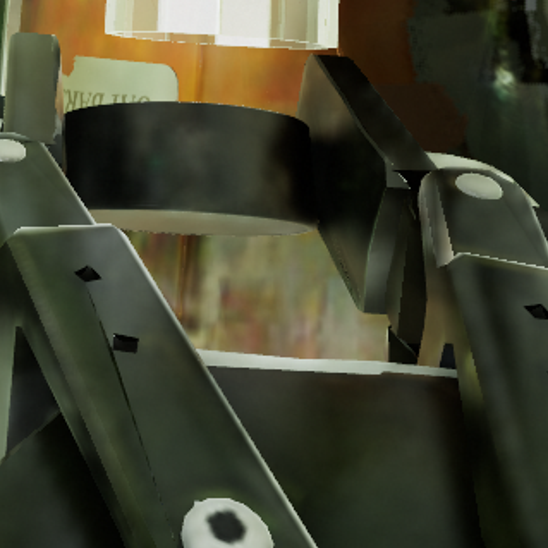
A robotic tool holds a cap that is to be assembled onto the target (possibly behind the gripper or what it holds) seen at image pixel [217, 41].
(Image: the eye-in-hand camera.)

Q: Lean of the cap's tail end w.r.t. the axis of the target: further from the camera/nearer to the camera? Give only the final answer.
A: nearer
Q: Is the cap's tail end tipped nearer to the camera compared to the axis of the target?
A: yes
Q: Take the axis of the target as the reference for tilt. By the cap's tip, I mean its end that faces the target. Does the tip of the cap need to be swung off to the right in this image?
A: Yes.
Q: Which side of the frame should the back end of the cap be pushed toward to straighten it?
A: Left
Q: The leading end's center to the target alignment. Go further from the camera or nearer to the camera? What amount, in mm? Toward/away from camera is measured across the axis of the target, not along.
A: Unclear from this view: somewhere between 22.0 mm nearer and 1.0 mm nearer. I'd look again from closer, or from another side.
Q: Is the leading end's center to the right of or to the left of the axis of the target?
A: left
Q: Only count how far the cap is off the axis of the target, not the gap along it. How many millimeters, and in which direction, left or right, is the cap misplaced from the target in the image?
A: 4.8 mm, left
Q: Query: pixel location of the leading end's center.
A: [180, 123]
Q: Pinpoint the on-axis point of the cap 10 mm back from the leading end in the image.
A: [181, 189]
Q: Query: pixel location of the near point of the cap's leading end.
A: [177, 100]
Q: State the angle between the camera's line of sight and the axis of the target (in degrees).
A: 87
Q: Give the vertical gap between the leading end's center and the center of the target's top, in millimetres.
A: 12.8
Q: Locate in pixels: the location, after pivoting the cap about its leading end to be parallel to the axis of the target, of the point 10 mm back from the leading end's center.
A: [176, 188]
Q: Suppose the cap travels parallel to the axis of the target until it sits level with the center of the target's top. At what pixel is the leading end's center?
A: [185, 41]
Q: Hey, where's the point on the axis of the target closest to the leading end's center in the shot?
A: [212, 128]
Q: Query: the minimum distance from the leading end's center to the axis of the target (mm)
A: 9.9
